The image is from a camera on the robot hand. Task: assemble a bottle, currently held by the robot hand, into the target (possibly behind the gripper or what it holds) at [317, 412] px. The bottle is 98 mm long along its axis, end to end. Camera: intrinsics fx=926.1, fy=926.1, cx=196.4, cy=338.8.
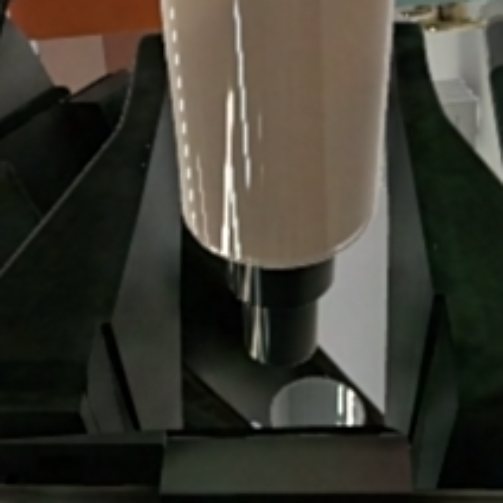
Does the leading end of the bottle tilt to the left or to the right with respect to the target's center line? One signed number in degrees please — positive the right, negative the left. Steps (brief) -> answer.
Leading end at [281, 343]
50 mm back along its center line: [278, 154]
If it were straight, that would be at [281, 157]
The difference has a component of 3.0 px to the left
At about 5.45 px/mm, that's 3.0 / 5.45 = 0.6 mm
Its rear end leans asin(0.6 / 50) = 1° that way, so its leading end points to the right
Answer: 1
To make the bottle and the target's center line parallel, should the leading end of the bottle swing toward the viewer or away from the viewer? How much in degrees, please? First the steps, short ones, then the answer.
If it were straight, the bottle would be seen about 43° from end-on
It's seen about 44° from end-on
Its rear end leans 44 - 43 = 1° away from the viewer, so its leading end points toward the viewer
Answer: Away, 1°
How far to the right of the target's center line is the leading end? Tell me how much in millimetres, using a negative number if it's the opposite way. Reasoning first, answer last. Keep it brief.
Leading end at [281, 343], target at [317, 412]
Gap along the axis ≈ 25.5 mm
Pushed straight in, it lands at [281, 415]
Its miss has a component of 36.0 px to the left
Scale that way ≈ 4.15 px/mm
Offset = 36.0 / 4.15 = 8.7 mm
Answer: -8.7
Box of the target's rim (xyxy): [272, 380, 361, 447]
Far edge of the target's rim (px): [317, 379]
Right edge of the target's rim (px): [362, 414]
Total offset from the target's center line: 8.7 mm
